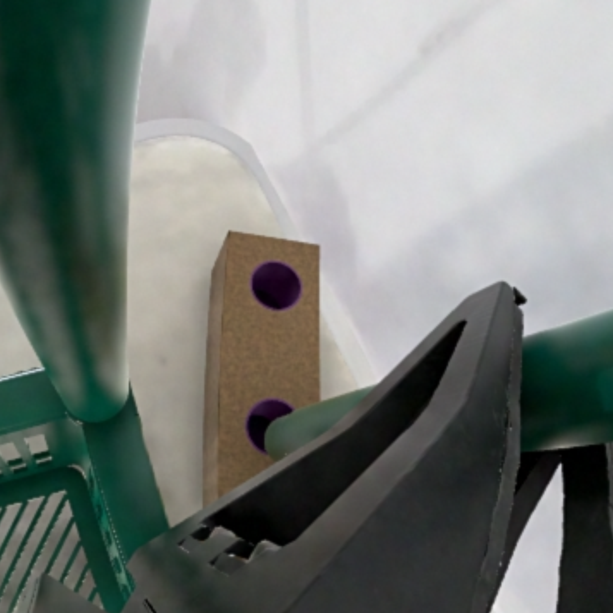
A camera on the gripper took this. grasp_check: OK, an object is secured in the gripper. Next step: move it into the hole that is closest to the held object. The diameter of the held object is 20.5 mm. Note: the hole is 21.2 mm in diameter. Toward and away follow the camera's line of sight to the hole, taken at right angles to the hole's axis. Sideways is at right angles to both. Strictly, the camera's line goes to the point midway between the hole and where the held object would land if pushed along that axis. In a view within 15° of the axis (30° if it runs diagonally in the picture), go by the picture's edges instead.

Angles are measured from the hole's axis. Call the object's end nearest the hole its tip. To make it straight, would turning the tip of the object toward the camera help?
No
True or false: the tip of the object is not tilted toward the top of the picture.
False
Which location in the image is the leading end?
(288, 441)
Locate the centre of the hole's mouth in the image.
(274, 427)
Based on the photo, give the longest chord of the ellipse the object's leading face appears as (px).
51 px
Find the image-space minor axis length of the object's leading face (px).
47 px
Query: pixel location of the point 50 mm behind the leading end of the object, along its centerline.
(351, 429)
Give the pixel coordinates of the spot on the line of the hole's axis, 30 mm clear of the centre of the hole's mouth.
(296, 412)
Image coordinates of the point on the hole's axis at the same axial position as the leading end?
(285, 419)
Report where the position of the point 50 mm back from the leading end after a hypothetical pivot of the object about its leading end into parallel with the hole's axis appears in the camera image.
(337, 415)
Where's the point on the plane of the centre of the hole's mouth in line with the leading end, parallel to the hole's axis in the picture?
(276, 447)
